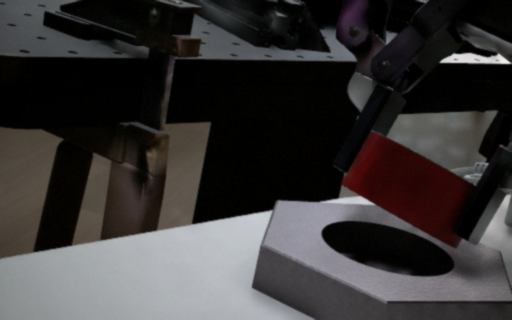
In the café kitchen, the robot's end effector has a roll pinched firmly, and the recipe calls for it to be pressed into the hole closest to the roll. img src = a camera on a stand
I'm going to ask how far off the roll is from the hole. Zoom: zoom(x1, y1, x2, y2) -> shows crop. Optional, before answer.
zoom(250, 70, 500, 320)
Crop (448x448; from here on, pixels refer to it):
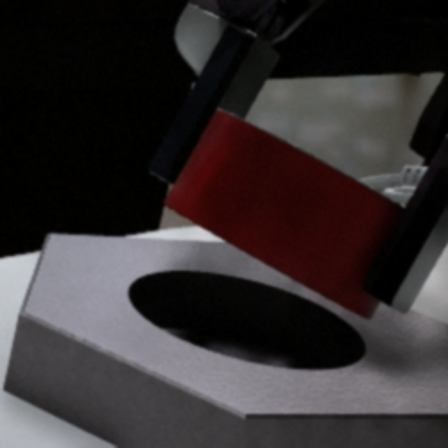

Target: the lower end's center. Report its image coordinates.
(265, 262)

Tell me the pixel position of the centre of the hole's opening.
(246, 317)

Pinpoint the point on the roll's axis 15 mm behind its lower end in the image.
(298, 203)

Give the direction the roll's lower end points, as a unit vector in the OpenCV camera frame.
[-0.49, 0.87, 0.03]

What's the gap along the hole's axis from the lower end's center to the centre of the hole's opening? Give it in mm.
13.4 mm

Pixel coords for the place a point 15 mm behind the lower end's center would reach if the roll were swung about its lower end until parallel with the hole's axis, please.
(281, 199)

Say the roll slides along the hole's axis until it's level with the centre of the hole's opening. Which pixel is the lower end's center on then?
(251, 318)

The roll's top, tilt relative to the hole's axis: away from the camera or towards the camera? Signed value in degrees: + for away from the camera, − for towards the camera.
17

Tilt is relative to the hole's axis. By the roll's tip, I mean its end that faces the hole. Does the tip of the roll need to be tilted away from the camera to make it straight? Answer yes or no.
yes

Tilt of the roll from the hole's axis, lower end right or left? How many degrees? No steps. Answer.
15° left

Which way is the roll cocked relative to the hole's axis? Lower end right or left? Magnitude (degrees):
15° left
